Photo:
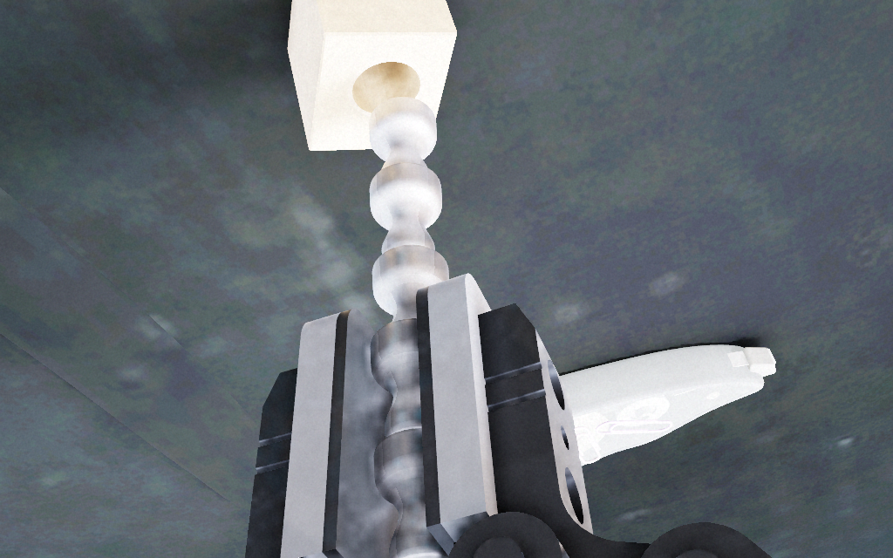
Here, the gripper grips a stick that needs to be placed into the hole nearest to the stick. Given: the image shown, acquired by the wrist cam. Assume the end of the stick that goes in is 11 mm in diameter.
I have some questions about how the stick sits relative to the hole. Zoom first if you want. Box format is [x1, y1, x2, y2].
[200, 0, 600, 400]
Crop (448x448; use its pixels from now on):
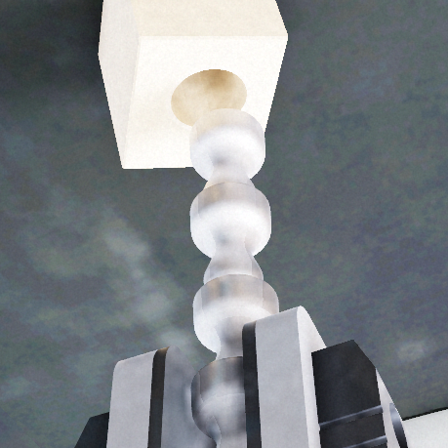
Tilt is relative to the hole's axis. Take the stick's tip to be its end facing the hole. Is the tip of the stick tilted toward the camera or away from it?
away
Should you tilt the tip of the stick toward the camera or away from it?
toward
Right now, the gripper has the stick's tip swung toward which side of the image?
Right
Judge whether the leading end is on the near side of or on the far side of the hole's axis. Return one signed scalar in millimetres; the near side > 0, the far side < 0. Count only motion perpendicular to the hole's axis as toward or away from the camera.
1.4
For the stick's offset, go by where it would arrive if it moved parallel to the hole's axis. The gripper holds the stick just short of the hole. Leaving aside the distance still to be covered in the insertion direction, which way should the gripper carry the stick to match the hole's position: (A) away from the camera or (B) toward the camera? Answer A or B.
A
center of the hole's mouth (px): (209, 99)
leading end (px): (226, 136)
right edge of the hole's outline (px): (246, 88)
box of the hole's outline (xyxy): [170, 69, 246, 127]
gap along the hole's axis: 9.9 mm
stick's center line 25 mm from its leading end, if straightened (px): (265, 267)
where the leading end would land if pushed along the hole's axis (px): (213, 90)
